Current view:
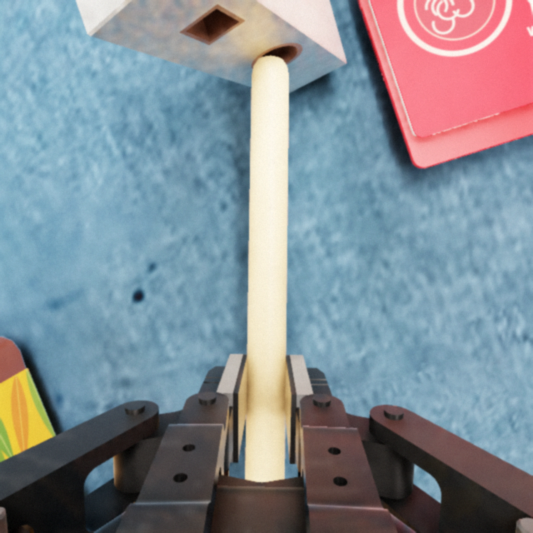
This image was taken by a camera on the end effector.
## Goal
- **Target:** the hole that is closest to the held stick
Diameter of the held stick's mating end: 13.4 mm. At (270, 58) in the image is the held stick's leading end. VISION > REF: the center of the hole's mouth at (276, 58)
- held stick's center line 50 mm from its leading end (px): (268, 202)
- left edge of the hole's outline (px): (256, 66)
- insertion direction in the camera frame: [-0.30, -0.95, -0.09]
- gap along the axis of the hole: 0.8 mm
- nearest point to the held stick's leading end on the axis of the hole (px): (277, 60)

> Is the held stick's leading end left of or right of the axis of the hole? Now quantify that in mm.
left, 2.2 mm

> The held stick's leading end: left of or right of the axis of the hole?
left

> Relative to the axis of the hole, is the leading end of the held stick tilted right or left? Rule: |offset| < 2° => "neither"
right

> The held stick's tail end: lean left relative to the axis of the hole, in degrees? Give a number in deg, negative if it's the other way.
18

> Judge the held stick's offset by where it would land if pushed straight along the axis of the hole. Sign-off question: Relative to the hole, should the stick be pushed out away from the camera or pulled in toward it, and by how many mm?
Out away from the camera, 4.2 mm

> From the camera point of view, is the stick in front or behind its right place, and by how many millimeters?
In front, 4.2 mm
